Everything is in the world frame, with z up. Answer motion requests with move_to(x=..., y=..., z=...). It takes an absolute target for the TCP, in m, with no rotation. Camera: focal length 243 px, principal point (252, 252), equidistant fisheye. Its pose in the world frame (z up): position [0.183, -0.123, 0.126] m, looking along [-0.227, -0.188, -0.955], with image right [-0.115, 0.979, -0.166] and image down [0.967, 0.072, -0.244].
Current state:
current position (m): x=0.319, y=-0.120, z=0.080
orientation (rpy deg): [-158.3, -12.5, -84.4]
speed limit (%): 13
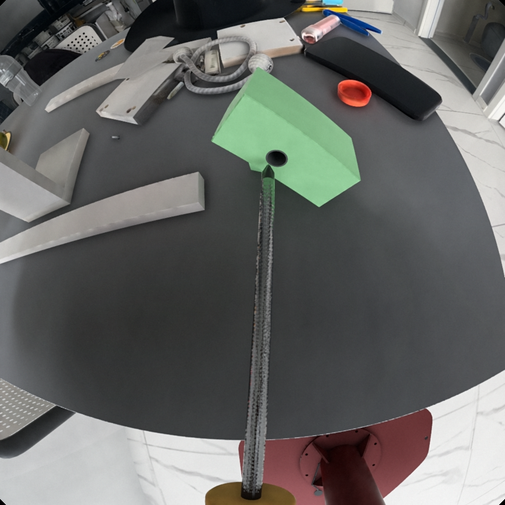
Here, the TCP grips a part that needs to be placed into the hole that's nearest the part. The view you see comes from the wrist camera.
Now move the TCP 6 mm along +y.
move_to(x=0.319, y=-0.114, z=0.080)

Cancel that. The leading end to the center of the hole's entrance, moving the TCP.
move_to(x=0.316, y=-0.116, z=0.081)
